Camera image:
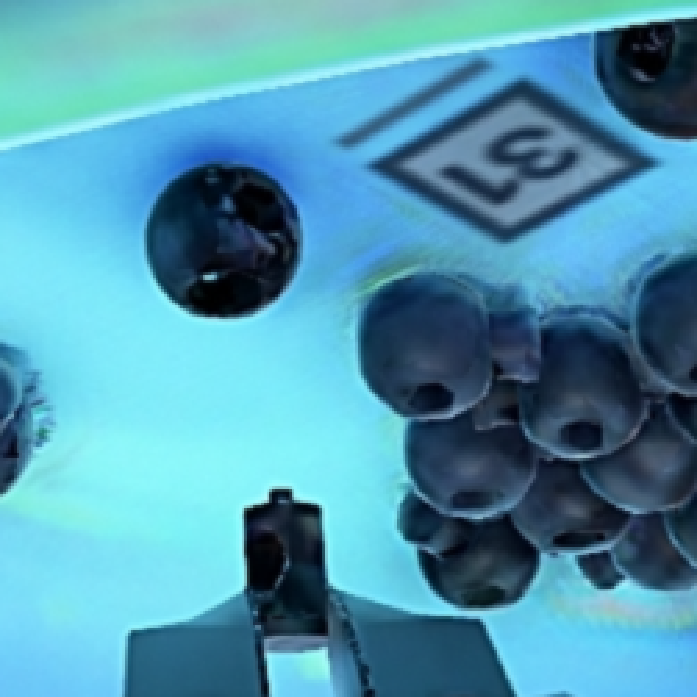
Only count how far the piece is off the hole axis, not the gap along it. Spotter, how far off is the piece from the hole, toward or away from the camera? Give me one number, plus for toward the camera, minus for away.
+3.7 mm

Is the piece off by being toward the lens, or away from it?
Toward the lens, 3.7 mm.

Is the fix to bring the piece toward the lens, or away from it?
Away from the lens, 3.7 mm.

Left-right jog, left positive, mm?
4.6 mm

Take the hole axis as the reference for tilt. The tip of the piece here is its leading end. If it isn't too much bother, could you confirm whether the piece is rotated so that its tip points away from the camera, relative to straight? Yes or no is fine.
No

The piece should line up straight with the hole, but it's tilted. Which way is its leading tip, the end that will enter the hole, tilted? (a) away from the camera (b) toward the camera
b

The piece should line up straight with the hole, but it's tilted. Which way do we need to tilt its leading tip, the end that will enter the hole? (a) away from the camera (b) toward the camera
a
